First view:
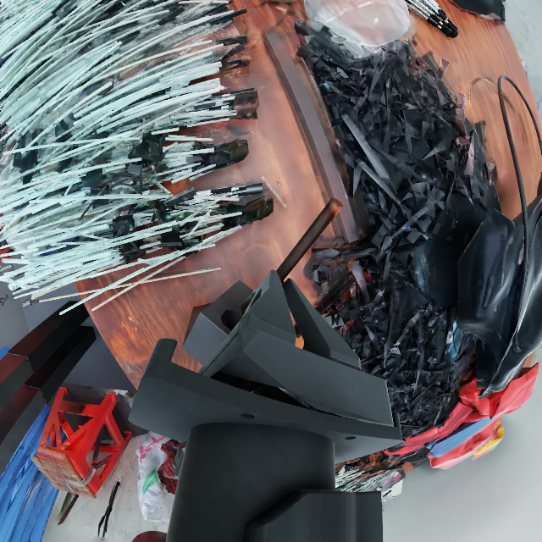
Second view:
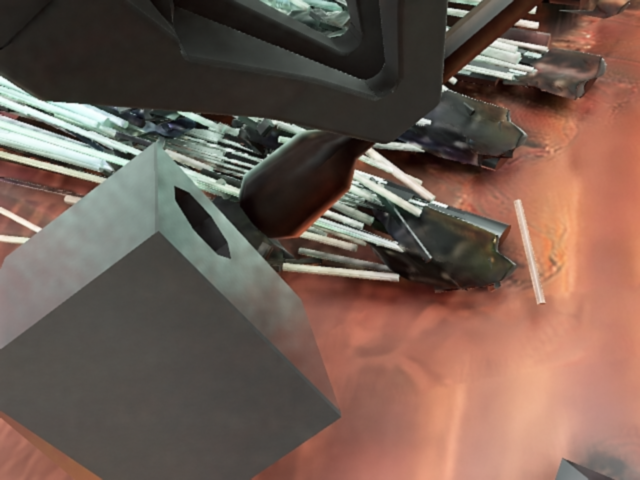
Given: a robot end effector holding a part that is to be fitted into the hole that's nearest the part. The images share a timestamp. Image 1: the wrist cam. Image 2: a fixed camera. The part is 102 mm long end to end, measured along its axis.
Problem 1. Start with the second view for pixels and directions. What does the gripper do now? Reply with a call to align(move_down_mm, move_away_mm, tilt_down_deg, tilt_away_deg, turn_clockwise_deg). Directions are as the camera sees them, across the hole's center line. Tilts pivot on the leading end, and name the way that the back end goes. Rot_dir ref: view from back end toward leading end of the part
align(-6.4, 4.8, 4, 4, 0)
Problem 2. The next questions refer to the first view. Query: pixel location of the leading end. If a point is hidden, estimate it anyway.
x=249, y=314
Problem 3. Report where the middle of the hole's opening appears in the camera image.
x=232, y=320
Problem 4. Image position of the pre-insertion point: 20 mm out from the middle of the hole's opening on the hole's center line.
x=244, y=302
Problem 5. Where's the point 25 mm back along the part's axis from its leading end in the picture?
x=265, y=293
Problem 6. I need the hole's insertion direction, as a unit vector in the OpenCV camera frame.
[-0.49, 0.71, 0.50]
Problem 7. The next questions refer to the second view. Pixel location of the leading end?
x=257, y=218
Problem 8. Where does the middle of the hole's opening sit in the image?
x=202, y=222
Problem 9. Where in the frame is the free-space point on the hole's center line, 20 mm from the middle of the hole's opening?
x=273, y=169
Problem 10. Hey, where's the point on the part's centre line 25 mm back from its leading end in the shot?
x=345, y=143
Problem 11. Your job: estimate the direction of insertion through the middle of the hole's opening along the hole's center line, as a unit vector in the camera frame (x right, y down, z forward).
[-0.80, 0.58, 0.12]
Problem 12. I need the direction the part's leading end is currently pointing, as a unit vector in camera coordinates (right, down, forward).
[-0.76, 0.62, 0.20]
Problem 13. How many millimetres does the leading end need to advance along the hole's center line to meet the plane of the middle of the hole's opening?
11 mm
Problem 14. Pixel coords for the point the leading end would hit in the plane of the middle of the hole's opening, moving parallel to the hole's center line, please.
x=216, y=248
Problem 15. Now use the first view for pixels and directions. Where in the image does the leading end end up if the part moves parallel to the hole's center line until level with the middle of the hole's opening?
x=242, y=323
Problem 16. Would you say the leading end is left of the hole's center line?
No
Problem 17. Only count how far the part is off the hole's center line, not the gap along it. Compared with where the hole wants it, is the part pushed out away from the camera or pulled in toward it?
Pushed out
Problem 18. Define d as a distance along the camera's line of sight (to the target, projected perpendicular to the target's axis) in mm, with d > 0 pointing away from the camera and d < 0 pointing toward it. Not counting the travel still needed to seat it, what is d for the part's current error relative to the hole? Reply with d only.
3
